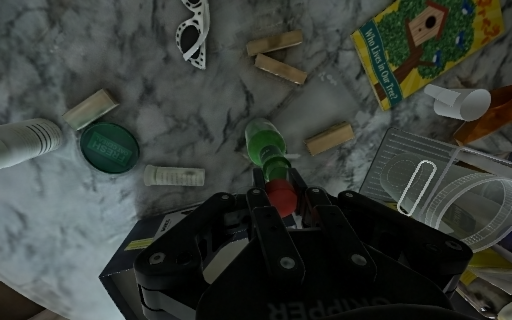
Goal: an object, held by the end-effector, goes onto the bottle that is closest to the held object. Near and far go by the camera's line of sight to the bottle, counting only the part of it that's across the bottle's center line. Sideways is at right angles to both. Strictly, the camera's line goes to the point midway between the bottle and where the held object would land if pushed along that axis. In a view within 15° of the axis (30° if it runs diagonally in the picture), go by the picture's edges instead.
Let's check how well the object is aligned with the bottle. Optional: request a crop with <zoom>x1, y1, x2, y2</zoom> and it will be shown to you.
<zoom>230, 140, 330, 240</zoom>
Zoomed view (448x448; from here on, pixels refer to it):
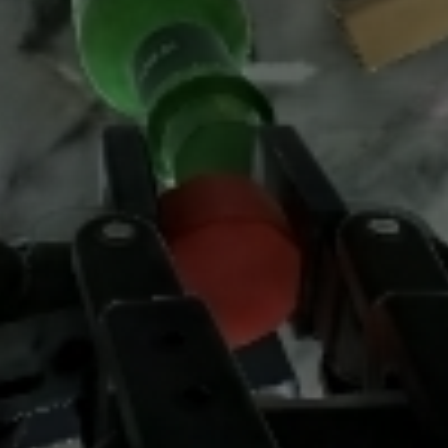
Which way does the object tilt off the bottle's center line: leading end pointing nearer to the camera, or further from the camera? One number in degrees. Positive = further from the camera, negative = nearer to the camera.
-0.6
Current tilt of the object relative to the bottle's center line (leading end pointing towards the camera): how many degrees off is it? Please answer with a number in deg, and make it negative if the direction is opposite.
0.6
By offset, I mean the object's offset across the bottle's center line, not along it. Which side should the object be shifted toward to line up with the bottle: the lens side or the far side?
the far side
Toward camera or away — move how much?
5 mm away from the camera.
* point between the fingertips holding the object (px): [193, 171]
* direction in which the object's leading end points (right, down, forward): [-0.09, -0.36, 0.93]
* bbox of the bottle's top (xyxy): [173, 120, 276, 215]
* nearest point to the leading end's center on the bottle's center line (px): [257, 244]
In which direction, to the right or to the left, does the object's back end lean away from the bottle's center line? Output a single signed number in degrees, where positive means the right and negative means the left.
0.2
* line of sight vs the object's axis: 32.1°
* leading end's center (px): [212, 235]
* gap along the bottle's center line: 29 mm
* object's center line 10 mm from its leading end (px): [224, 269]
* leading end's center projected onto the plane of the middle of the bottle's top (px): [186, 161]
